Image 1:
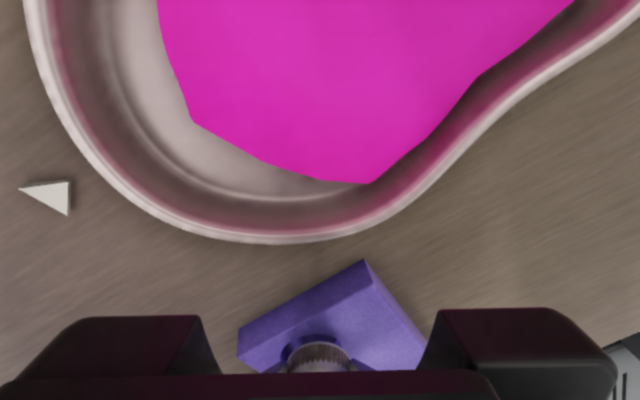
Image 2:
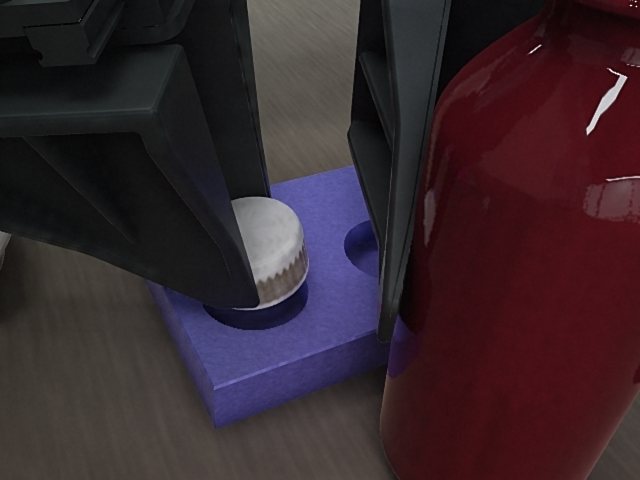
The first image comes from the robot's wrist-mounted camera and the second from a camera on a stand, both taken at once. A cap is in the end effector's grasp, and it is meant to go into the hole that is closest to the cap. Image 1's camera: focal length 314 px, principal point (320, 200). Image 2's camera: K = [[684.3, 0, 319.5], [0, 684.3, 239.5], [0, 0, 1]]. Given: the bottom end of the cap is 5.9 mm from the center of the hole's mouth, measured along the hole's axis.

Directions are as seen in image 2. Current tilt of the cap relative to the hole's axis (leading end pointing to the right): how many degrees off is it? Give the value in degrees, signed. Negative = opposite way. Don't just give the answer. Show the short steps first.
Leading end at (255, 269)
10 mm back along its center line: (249, 244)
If it were straight, that would be at (255, 241)
The difference has a component of 6.4 px to the left
At about 3.7 px/mm, that's 6.4 / 3.7 = 1.7 mm
Its tail end leans asin(1.7 / 10) = 10° that way, so its leading end points to the right
Answer: 10

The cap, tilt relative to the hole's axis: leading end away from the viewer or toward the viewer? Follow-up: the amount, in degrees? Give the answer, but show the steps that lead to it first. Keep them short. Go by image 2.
Leading end at (255, 269)
10 mm back along its center line: (249, 244)
If it were straight, that would be at (255, 241)
The difference has a component of 2.0 px toward the viewer
At about 2.33 px/mm, that's 2.0 / 2.33 = 0.9 mm
Its tail end leans asin(0.9 / 10) = 5° that way, so its leading end points away from the viewer
Answer: away, 5°

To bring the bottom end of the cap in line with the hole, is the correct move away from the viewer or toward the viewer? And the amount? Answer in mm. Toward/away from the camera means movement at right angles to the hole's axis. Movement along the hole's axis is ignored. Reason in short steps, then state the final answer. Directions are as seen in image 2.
Image 2: leading end at (255, 269), hole at (254, 290)
Image 1: leading end at (318, 364), hole at (311, 354)
Let g be the gap along the axis, d the offset away from image 2's camera, and s the offset to the right in image 2
s ≈ 0.4 mm
In image 2 it looks 6.0 mm out along the axis: 0.73 g + 0.69 d = 6.0
In image 1 it looks 2.5 mm across the axis (right is positive): 1.0 d + 0.07 s = 2.5
Solving: g = 5.9 mm, d = 2.5 mm
Answer: toward, 2.5 mm
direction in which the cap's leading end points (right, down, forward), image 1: [-0.04, -0.38, 0.93]
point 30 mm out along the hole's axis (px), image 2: (254, 205)
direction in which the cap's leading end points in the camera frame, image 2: [0.11, 0.71, 0.70]
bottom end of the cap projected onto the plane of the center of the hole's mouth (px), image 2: (255, 284)
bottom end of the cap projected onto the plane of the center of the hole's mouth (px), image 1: (316, 353)

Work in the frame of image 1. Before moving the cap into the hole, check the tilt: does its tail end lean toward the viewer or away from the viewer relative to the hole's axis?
toward

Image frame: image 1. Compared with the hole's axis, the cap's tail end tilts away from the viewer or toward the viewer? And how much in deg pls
toward, 10°
